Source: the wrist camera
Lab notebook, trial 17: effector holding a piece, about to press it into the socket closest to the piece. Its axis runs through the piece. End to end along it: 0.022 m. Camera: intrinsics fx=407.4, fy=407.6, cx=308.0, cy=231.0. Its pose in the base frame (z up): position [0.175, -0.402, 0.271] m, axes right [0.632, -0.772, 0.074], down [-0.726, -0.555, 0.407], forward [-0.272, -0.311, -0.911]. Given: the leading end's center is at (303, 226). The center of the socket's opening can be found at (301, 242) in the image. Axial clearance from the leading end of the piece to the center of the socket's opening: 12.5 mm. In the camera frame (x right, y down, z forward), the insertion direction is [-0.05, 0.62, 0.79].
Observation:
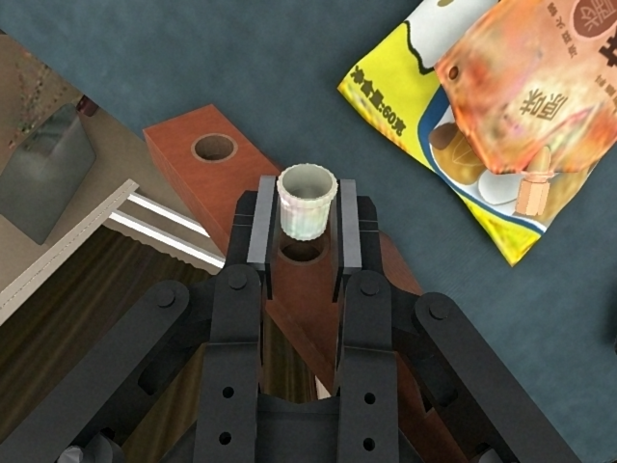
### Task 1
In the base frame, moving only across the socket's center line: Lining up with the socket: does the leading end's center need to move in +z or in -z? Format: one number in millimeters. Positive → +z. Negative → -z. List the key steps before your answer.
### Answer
Move right ≈ -0.4 mm, along [0.59, -0.81, 0.08]
Move away from the camera ≈ 1.7 mm, along [0.42, 0.22, -0.88]
z: -0.4 × 0.08 + 1.7 × -0.88 = -1.5 mm
Final answer: -1.5
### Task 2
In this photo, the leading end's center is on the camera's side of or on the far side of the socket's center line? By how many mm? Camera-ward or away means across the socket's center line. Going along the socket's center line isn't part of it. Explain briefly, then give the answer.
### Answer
Leading end at (303, 226), socket at (301, 242)
Gap along the axis ≈ 12.5 mm
Pushed straight in, it lands at (302, 246)
Its miss has a component of 3.5 px towards the camera
Scale that way ≈ 2.06 px/mm
Offset = 3.5 / 2.06 = 1.7 mm
Final answer: camera's side, 1.7 mm
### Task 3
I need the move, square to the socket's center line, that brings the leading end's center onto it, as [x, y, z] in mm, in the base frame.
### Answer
[0.5, 0.7, -1.5]
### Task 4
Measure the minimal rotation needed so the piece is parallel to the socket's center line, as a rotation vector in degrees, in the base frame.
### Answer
[2, -3, 0]
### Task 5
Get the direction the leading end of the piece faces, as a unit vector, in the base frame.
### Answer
[-0.71, -0.57, -0.41]
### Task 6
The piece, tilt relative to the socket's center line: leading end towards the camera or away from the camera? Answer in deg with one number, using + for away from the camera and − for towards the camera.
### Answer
-4
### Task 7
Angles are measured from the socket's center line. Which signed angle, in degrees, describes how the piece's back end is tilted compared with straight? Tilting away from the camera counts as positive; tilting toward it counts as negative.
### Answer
+4°
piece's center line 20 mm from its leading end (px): (305, 185)
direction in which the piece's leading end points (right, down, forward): [-0.04, 0.66, 0.75]
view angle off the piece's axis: 42°
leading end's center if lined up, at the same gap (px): (302, 222)
